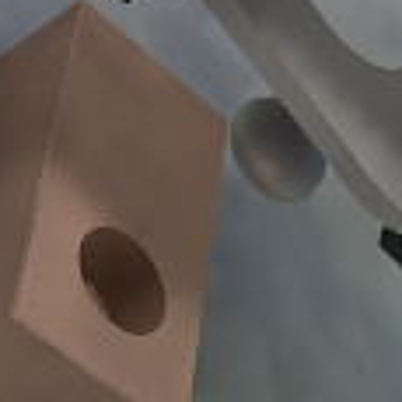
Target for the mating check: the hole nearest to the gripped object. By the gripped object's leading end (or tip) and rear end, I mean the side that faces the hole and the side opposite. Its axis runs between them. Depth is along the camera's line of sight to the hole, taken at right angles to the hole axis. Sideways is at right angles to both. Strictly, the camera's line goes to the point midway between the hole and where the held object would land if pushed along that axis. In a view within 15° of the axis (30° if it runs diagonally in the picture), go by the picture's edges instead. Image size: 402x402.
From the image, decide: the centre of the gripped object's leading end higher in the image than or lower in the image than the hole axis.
Higher
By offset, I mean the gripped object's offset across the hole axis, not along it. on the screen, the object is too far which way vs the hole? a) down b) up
b
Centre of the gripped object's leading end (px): (253,164)
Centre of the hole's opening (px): (123,280)
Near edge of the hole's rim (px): (92,300)
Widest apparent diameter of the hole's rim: 121 px
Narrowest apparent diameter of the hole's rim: 71 px
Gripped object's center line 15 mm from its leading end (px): (355,103)
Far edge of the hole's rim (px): (153,262)
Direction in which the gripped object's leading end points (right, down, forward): [-0.77, 0.41, 0.48]
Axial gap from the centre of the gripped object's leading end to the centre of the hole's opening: 22.8 mm
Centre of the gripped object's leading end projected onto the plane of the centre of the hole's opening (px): (110,251)
